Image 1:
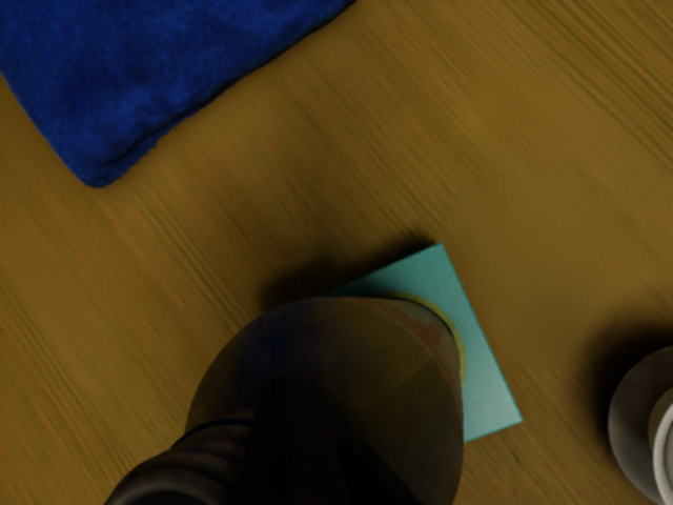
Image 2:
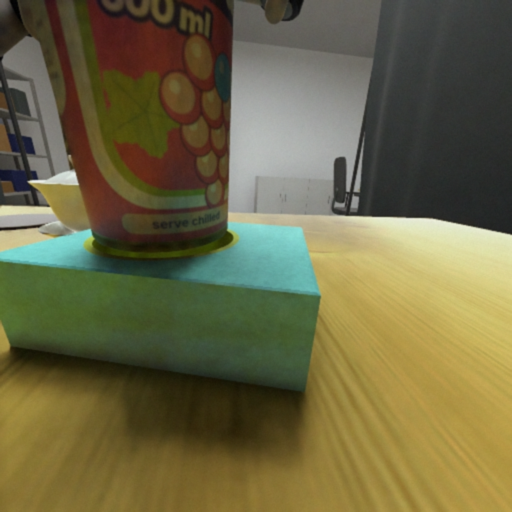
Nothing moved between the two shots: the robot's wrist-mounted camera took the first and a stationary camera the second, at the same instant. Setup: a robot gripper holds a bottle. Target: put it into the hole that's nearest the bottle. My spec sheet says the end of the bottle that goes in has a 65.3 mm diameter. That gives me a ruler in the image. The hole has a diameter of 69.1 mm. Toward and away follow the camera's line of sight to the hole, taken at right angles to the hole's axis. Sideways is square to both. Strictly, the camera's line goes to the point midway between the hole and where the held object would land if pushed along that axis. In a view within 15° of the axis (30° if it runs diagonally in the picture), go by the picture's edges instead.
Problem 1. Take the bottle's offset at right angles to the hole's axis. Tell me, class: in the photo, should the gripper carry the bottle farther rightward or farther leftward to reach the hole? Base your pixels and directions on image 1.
It should carry it farther leftward.
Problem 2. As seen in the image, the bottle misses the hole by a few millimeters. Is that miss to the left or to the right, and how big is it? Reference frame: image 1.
To the right, 0.9 mm
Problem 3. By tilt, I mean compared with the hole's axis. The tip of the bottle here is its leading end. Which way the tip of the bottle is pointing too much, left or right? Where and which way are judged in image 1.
It points too much to the right.
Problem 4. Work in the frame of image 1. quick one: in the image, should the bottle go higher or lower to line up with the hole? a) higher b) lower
b
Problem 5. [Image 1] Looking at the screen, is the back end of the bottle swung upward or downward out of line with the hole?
upward
